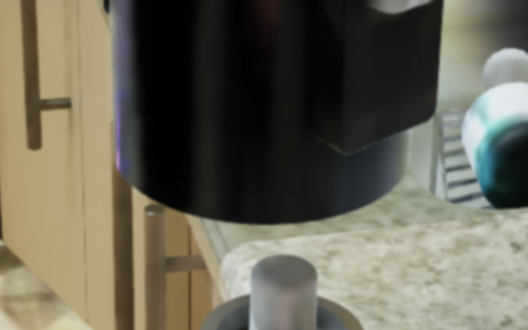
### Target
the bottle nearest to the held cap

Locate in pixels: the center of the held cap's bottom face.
[262, 150]

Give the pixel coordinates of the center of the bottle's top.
[284, 268]

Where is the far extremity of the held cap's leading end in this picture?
[264, 82]

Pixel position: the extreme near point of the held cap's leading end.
[260, 225]

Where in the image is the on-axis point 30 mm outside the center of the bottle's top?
[288, 118]

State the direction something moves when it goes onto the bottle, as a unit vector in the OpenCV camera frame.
[-0.06, 0.85, 0.52]

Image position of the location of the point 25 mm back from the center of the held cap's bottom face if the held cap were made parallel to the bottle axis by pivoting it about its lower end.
[265, 18]

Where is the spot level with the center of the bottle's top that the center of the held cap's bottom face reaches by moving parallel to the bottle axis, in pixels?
[260, 259]

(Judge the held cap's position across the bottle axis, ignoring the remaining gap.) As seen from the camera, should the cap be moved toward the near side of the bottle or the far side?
near

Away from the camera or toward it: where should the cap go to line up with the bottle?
Toward it

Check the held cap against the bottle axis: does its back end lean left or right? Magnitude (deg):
0 deg

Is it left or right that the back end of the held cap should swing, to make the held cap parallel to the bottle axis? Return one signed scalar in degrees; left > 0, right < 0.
0

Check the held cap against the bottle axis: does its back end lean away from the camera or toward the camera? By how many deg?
toward, 1 deg
